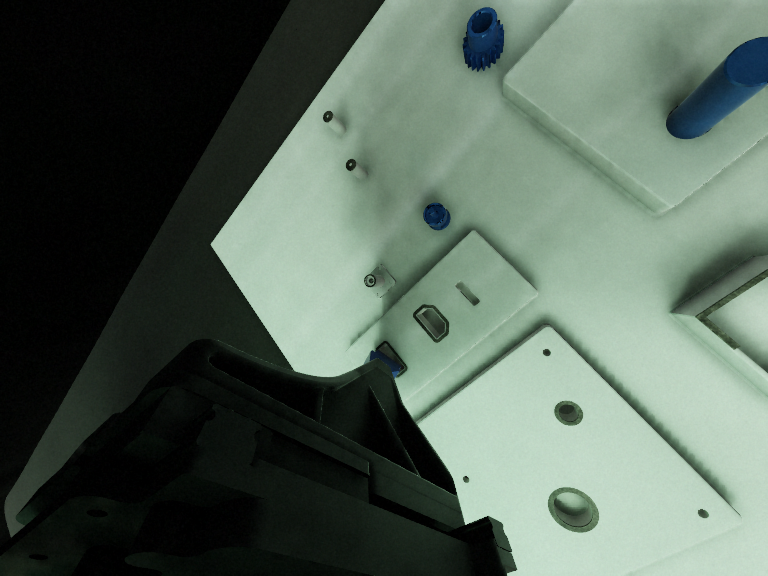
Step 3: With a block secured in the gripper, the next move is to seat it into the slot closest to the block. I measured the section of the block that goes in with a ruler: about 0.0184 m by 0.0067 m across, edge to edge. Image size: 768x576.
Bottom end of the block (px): (387, 361)
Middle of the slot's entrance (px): (390, 359)
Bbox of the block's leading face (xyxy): [373, 349, 401, 374]
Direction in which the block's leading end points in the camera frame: [0.34, -0.04, 0.94]
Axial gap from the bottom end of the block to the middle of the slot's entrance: 1 mm
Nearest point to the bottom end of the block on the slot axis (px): (390, 359)
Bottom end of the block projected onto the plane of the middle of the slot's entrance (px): (387, 361)

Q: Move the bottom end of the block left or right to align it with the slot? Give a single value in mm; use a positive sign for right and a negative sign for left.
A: 2

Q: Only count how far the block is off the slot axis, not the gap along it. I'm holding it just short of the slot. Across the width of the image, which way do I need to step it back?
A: To the right.

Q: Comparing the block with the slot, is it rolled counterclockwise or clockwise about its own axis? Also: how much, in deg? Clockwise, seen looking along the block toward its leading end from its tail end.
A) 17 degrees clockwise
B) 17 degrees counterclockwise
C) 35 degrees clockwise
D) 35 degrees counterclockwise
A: B

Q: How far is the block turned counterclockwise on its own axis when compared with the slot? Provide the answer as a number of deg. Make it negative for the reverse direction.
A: 17
